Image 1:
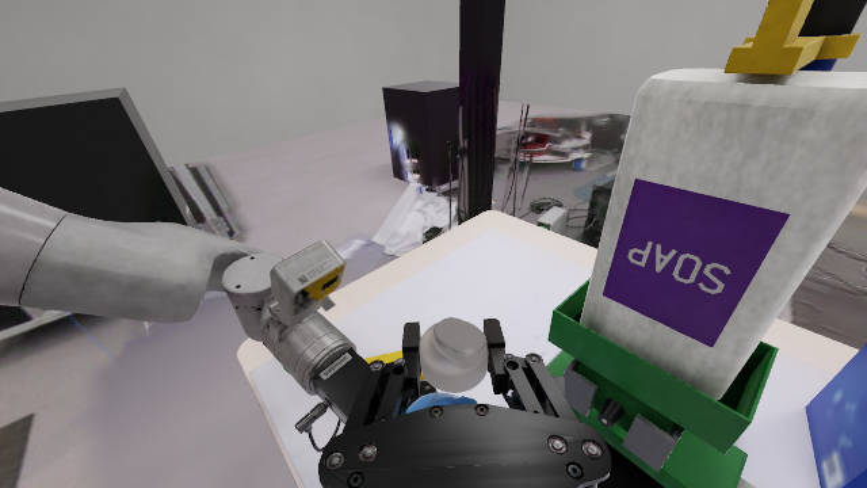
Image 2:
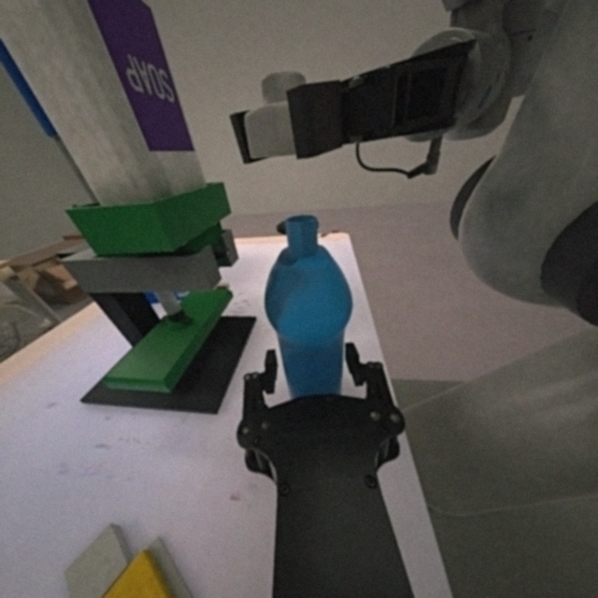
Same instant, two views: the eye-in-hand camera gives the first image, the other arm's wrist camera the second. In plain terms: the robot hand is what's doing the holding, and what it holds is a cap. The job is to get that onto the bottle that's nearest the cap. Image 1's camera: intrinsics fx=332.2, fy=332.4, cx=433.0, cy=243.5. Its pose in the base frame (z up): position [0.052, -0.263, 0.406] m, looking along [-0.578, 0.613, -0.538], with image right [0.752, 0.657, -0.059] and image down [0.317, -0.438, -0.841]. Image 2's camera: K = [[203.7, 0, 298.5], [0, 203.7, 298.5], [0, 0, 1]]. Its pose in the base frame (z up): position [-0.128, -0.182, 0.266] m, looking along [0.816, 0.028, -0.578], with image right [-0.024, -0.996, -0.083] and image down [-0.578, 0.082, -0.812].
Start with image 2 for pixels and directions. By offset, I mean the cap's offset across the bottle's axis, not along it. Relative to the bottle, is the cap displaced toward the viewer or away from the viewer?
Toward the viewer
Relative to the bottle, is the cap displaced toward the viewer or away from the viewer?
Toward the viewer
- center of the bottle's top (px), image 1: (464, 411)
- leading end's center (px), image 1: (454, 362)
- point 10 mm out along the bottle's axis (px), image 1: (464, 400)
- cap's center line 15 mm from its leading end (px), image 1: (453, 342)
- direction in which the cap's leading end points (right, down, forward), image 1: [0.06, 0.84, 0.55]
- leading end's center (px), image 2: (289, 155)
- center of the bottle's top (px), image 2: (300, 218)
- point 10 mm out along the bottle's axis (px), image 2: (299, 199)
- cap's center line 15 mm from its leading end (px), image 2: (285, 109)
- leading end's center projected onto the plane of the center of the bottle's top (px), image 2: (295, 223)
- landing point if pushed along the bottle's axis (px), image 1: (455, 397)
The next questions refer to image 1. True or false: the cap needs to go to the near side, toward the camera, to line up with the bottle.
True
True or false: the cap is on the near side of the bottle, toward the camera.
False
